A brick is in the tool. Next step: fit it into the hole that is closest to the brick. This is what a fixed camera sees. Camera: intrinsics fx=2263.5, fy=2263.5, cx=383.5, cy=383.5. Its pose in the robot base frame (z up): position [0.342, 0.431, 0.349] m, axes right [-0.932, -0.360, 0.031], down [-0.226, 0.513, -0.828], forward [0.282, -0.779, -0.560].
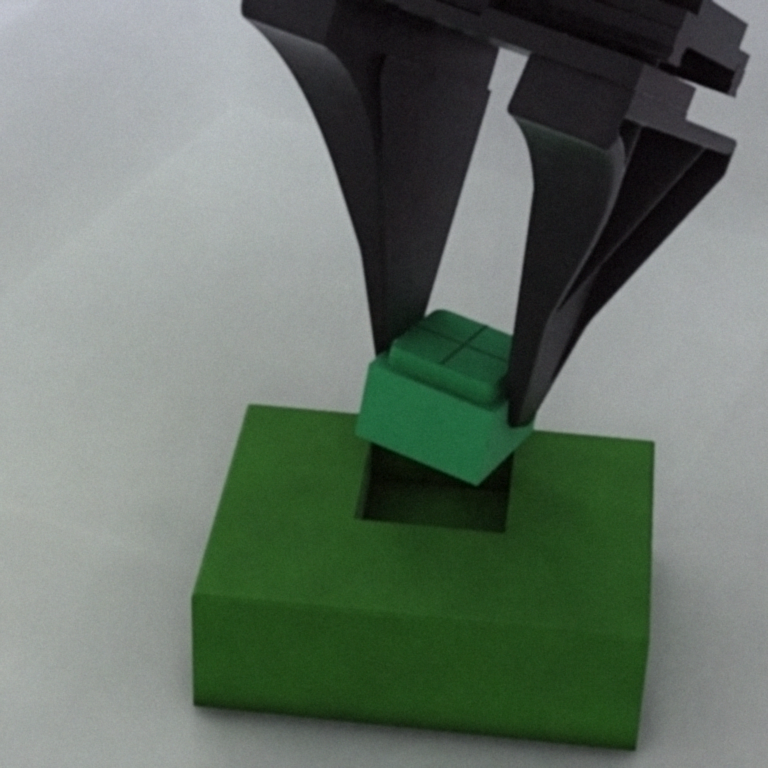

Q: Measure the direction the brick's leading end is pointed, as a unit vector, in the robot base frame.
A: [0.10, 0.12, -0.99]
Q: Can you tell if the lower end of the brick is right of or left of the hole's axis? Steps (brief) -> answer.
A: Leading end at [445, 433], hole at [436, 481]
Gap along the axis ≈ 11.7 mm
Pushed straight in, it lands at [442, 473]
Its miss has a component of 6.0 px right
Scale that way ≈ 4.24 px/mm
Offset = 6.0 / 4.24 = 1.4 mm
Answer: right
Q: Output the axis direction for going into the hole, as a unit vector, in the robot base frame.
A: [0.00, 0.00, -1.00]
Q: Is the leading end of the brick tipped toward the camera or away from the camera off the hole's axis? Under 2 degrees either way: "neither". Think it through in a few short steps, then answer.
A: If it were straight, the brick would be seen about 55° from end-on
It's seen about 60° from end-on
Its tail end leans 60 - 55 = 5° away from the camera, so its leading end points toward the camera
Answer: toward
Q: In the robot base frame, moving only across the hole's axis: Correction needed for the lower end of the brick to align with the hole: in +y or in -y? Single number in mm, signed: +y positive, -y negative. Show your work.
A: Move right ≈ -1.4 mm, along [-0.95, -0.31, 0.00]
Move away from the camera ≈ -3.2 mm, along [0.31, -0.95, 0.00]
y: -1.4 × -0.31 + -3.2 × -0.95 = 3.5 mm
Answer: 3.5
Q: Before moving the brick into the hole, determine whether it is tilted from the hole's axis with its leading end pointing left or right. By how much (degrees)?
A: left, 8 degrees
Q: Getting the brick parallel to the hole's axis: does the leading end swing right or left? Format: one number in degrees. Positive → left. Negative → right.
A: -8
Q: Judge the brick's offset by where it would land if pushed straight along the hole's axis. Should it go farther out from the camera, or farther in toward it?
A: Farther in toward the camera, 3.2 mm.
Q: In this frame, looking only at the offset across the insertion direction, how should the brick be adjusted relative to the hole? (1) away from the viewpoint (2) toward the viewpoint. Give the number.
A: 2
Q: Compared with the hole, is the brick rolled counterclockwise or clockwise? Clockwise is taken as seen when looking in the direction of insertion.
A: clockwise
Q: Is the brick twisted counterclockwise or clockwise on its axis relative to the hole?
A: clockwise
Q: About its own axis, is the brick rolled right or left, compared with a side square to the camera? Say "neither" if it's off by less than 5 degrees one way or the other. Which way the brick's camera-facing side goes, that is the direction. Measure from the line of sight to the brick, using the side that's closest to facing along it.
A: left
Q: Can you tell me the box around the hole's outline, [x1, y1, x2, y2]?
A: [353, 432, 515, 533]
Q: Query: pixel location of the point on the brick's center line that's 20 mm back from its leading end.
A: [461, 359]
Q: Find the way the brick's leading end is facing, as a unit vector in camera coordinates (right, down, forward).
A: [-0.17, 0.86, 0.49]
